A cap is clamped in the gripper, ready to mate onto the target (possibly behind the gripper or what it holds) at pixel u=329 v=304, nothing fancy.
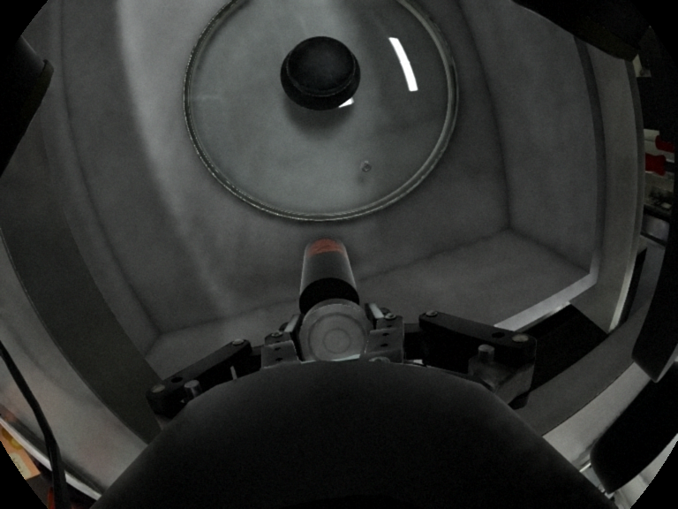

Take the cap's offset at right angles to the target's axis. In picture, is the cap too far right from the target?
Yes

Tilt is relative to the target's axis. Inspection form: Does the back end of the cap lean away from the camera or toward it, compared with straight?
The back end leans 19° toward the camera.

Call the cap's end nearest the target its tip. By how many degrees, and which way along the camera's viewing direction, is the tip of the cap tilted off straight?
19° away from the camera
